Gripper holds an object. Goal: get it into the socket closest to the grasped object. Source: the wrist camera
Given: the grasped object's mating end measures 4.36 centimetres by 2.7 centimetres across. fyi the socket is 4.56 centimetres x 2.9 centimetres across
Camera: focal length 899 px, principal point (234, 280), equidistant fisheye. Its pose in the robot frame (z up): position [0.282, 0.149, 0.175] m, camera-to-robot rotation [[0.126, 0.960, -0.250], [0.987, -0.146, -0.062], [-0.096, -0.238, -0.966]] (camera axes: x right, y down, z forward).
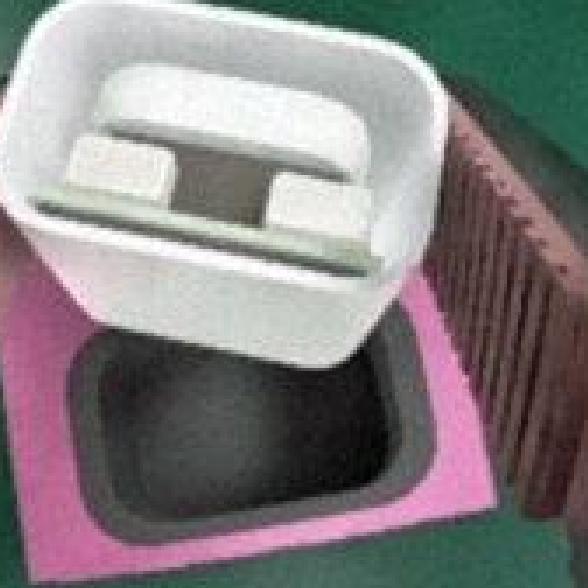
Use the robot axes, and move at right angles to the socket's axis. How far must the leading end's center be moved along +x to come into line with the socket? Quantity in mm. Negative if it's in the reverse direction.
+21.1
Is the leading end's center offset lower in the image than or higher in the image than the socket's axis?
Higher
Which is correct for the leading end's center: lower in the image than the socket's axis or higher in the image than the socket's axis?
Higher
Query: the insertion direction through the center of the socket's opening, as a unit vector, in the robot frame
[0.00, 0.00, -1.00]
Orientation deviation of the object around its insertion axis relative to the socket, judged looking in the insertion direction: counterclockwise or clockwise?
clockwise
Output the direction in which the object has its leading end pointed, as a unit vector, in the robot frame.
[0.01, -0.09, -1.00]
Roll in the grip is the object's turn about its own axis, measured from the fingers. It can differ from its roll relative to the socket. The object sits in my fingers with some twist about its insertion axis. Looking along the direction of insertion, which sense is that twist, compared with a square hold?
Clockwise
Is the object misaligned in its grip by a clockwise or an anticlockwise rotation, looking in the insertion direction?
Clockwise
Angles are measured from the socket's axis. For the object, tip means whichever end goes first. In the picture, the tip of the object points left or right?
left
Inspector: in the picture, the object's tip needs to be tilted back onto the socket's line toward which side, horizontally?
Right
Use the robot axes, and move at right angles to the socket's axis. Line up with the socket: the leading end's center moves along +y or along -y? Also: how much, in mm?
-y, 0.7 mm
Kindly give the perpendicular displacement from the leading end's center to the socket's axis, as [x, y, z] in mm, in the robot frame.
[21.1, -0.7, 0.0]
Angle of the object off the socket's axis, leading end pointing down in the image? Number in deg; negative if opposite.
+1
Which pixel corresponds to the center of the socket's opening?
(247, 413)
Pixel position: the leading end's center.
(226, 261)
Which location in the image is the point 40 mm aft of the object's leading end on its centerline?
(220, 151)
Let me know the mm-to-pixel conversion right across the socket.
6.5
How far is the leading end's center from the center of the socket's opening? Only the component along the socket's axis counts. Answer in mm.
Hard to tell from nearly end-on: about 7 to 21 mm. A look from the side would help.
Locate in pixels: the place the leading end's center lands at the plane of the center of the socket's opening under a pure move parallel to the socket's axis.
(234, 280)
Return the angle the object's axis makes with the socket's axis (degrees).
5°
